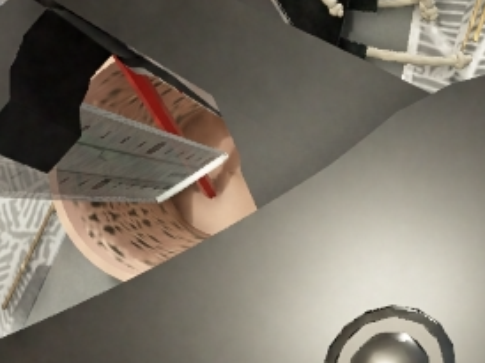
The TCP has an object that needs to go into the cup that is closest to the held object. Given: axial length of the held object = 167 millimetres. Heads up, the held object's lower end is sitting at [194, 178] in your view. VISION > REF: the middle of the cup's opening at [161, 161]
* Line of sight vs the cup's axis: 19°
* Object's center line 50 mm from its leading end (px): [142, 171]

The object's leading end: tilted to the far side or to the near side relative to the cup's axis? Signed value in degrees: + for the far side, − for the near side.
-1
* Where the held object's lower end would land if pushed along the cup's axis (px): [195, 178]
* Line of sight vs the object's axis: 16°
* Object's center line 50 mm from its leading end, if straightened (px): [145, 174]
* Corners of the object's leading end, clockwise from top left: [159, 197], [226, 153], [229, 158], [162, 202]

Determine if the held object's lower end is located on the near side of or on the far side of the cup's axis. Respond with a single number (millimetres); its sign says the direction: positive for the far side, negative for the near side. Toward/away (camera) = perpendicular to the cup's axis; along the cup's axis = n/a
-13.3

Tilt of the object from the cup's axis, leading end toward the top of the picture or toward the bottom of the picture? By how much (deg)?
Down, 1°

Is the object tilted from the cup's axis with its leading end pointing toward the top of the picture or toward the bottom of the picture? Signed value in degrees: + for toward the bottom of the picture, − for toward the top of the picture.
+1
